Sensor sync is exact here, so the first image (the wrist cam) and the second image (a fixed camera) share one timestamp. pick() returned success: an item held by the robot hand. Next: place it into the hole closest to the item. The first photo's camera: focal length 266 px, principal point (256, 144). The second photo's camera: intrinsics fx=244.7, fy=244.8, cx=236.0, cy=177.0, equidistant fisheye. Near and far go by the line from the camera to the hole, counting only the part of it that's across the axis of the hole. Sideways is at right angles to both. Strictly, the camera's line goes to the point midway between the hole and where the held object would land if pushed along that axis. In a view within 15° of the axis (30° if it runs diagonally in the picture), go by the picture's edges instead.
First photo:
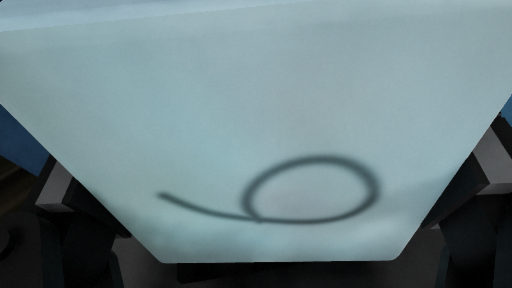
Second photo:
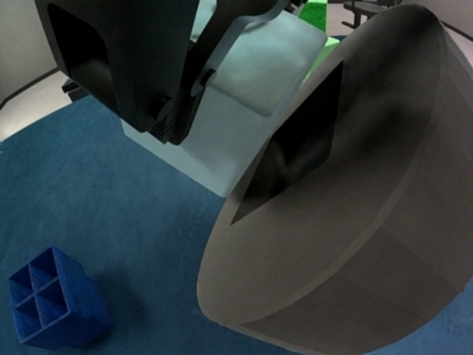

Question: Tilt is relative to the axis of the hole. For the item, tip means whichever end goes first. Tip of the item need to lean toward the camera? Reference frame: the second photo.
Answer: No

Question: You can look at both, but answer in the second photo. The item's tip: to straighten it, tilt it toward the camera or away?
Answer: Away, by 10°.

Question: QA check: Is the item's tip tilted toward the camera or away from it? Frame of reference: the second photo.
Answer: The tip is tilted 10° toward the camera.

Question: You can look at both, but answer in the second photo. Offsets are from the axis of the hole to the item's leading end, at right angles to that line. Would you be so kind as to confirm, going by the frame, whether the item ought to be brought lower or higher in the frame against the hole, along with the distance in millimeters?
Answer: Lower, 6 mm
